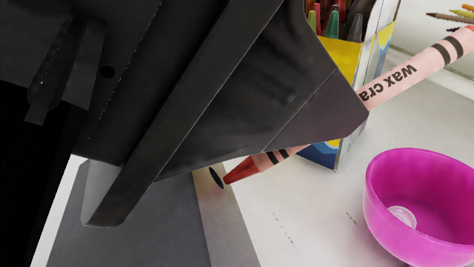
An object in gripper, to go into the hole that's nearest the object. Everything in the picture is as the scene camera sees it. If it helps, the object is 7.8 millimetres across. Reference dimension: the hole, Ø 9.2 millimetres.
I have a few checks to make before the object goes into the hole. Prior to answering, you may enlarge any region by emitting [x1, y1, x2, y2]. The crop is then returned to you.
[200, 120, 300, 220]
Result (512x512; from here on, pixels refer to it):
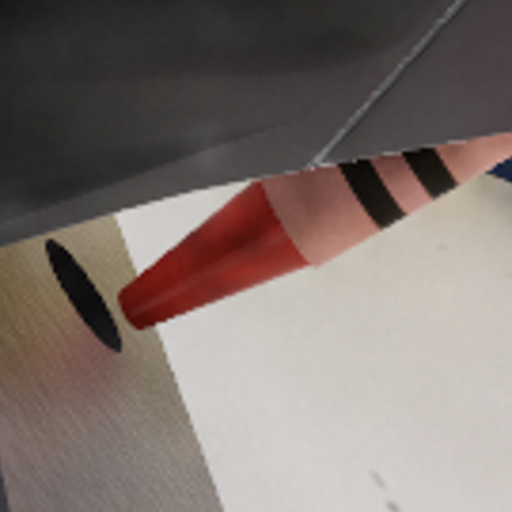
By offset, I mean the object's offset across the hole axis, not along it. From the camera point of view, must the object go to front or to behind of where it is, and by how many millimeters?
To front, 2.7 mm
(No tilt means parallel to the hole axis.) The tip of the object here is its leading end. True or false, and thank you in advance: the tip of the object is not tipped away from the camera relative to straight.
False
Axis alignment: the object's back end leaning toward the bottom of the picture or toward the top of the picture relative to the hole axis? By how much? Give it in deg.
3 deg down
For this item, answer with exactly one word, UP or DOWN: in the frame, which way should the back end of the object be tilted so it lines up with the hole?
UP
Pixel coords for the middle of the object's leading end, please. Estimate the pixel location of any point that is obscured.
(127, 312)
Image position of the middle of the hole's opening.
(84, 295)
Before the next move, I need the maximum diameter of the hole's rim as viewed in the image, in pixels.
135
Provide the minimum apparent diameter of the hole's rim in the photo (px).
29
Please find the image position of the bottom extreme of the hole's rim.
(121, 352)
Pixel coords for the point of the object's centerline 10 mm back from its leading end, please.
(248, 241)
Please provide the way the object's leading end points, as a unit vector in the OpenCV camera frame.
[-0.84, 0.52, 0.16]
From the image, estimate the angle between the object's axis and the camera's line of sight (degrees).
74
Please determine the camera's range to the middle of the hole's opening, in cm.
10.5 cm
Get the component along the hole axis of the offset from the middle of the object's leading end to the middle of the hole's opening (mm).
1.3
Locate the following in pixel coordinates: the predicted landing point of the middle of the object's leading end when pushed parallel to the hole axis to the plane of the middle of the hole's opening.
(112, 322)
